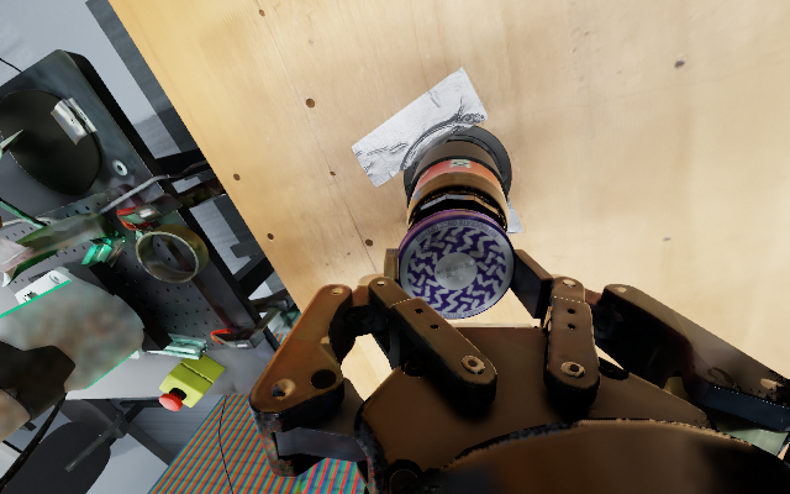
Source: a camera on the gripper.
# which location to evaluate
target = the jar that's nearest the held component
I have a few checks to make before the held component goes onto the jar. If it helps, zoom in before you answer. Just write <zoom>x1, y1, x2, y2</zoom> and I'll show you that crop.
<zoom>370, 140, 580, 350</zoom>
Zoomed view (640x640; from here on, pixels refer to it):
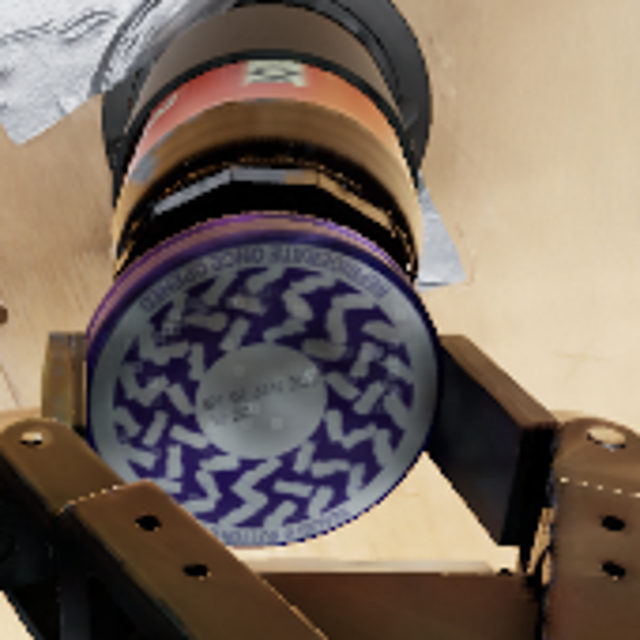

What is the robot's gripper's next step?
Swing the held component's rear end 11° to the left and 5° further from the camera, pivoting on its leading end. Move the held component 1 mm to the right and 6 mm nearer to the camera. Then guide it straight on.

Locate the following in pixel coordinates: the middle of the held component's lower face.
(252, 381)

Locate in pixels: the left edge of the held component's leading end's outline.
(76, 389)

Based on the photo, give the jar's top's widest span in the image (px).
309 px

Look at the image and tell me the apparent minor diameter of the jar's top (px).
262 px

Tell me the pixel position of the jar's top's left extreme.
(109, 318)

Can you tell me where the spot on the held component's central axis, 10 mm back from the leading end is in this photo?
(262, 407)

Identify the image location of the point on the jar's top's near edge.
(263, 177)

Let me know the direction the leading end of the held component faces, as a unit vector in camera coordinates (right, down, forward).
[0.01, -0.42, 0.91]

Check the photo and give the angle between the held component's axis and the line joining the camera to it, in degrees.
30°

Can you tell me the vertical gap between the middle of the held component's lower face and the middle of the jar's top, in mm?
13 mm

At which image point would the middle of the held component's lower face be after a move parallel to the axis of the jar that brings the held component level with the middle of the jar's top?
(253, 346)
